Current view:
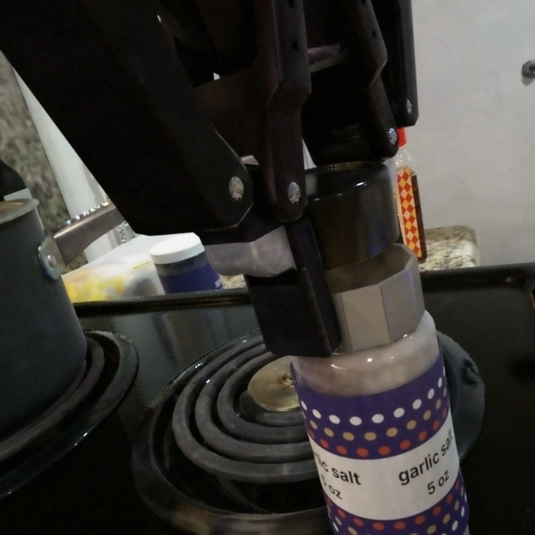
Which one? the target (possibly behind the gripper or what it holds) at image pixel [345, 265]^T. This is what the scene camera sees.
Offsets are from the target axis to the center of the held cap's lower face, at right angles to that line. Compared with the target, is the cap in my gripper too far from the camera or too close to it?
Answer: It's too far from the camera.
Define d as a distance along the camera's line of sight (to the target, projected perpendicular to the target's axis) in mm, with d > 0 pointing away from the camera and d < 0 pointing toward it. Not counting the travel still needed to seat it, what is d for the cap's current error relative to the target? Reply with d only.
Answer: 6.4
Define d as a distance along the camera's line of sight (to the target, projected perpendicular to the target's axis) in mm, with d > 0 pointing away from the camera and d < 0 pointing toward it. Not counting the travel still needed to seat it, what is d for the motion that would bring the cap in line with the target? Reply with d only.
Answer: -6.4
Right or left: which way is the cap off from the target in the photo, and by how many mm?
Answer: Left, 5.5 mm
